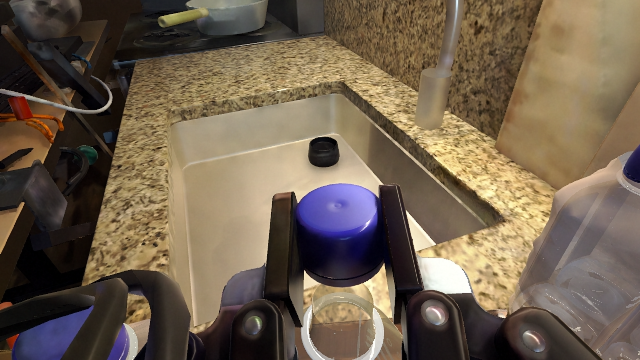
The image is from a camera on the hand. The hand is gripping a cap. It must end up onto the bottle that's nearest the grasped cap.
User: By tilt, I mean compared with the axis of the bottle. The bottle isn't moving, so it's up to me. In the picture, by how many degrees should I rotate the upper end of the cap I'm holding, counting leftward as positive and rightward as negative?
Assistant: -4°
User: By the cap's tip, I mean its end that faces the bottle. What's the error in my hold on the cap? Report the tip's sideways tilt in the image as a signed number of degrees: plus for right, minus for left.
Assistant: 4°
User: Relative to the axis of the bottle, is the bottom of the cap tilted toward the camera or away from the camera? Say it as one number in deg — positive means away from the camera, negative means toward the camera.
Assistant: -4
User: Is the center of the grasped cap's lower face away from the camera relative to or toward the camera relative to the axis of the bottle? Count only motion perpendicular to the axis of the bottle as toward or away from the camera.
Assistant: Away
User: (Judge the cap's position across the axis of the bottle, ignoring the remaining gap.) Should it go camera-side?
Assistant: Yes.
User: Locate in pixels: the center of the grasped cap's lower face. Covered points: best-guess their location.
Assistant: (342, 254)
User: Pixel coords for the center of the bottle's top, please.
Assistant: (342, 301)
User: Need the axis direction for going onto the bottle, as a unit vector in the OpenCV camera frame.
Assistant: [0.04, 0.80, 0.60]
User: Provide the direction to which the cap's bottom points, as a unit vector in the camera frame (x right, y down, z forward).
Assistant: [0.10, 0.84, 0.54]
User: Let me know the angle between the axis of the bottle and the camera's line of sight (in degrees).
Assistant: 34°
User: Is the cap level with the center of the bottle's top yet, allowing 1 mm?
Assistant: No
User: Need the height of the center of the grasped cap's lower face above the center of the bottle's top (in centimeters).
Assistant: 1.91 cm
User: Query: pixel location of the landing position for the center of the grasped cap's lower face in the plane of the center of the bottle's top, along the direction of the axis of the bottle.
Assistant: (342, 288)
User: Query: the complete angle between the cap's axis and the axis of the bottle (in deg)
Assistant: 5°
